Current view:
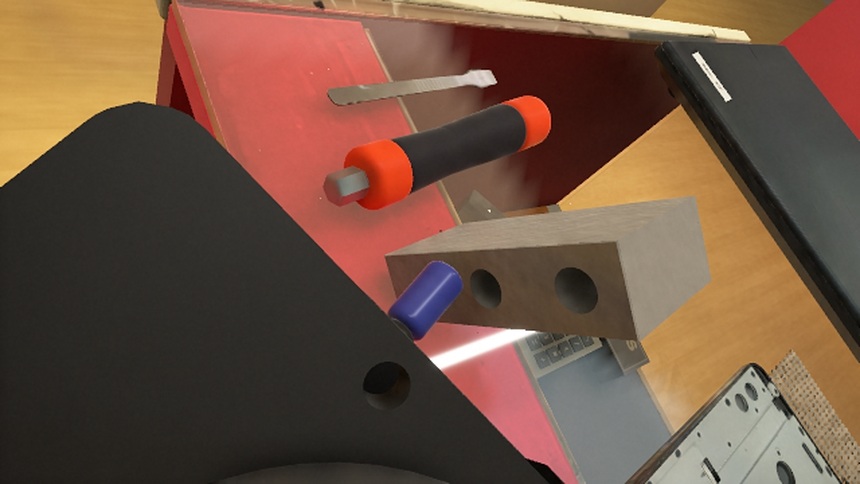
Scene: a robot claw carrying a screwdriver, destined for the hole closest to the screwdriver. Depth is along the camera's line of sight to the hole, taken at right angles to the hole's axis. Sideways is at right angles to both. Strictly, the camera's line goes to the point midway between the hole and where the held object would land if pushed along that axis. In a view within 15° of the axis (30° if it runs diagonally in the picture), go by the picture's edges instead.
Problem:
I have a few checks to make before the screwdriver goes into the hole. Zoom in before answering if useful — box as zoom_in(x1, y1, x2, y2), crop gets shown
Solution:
zoom_in(340, 190, 540, 390)
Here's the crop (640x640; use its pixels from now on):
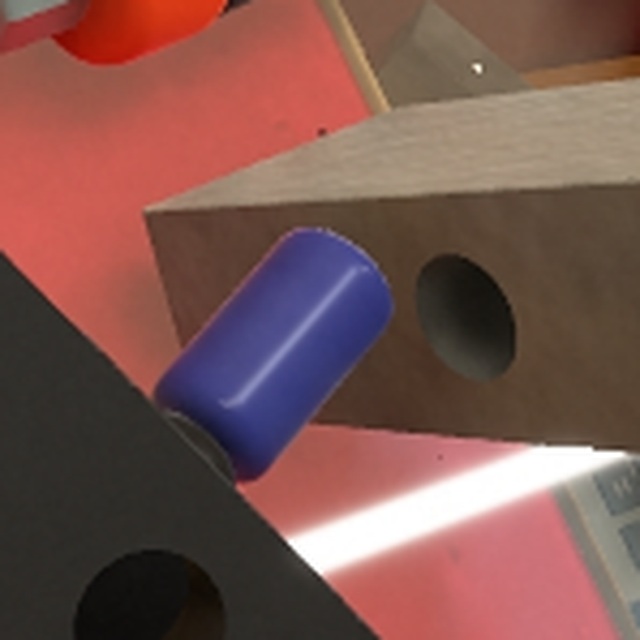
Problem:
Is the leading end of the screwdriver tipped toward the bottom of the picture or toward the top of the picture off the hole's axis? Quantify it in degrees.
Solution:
21.0° up
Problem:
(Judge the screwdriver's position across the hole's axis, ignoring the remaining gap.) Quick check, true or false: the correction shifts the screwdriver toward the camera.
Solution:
False
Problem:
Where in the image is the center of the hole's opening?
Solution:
(464, 317)
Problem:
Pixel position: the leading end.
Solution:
(343, 271)
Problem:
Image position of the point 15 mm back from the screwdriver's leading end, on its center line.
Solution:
(254, 377)
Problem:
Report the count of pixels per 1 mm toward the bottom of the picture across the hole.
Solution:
9.4
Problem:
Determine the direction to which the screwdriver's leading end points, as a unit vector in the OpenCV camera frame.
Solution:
[0.57, -0.63, 0.52]
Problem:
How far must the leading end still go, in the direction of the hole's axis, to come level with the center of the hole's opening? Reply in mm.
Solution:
16.4 mm
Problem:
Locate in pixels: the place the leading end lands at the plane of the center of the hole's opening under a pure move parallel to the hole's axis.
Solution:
(454, 218)
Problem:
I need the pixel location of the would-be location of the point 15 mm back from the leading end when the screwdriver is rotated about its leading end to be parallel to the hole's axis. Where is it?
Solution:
(230, 324)
